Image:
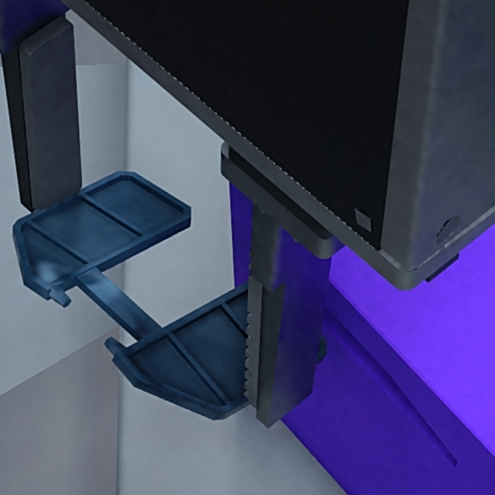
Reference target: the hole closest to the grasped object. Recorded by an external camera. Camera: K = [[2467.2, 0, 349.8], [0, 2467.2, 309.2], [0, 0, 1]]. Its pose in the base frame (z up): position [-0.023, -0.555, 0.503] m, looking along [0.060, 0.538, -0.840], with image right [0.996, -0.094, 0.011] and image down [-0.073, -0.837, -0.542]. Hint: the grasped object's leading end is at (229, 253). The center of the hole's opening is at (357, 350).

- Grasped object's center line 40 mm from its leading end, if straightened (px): (74, 351)

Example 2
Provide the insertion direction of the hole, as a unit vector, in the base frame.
[0.84, 0.54, 0.00]
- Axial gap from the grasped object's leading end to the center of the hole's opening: 0.0072 m

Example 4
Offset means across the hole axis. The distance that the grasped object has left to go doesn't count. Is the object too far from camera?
Yes
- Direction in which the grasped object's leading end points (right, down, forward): [0.67, -0.39, 0.64]

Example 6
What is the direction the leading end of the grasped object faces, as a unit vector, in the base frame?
[0.73, 0.61, -0.32]
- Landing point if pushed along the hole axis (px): (256, 235)

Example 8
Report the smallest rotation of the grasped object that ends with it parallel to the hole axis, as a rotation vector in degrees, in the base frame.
[10, -16, -6]

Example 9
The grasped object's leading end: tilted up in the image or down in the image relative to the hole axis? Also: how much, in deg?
Down, 3 degrees

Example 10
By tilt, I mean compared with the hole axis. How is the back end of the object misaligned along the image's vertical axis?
Tilted up

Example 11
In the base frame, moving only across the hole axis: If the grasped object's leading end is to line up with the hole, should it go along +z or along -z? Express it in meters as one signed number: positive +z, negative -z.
-0.0026

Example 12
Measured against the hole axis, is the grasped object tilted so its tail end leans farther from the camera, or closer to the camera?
Closer

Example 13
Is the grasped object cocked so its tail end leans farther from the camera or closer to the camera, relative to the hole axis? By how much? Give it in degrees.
Closer, 20 degrees
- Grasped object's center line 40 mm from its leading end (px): (91, 326)
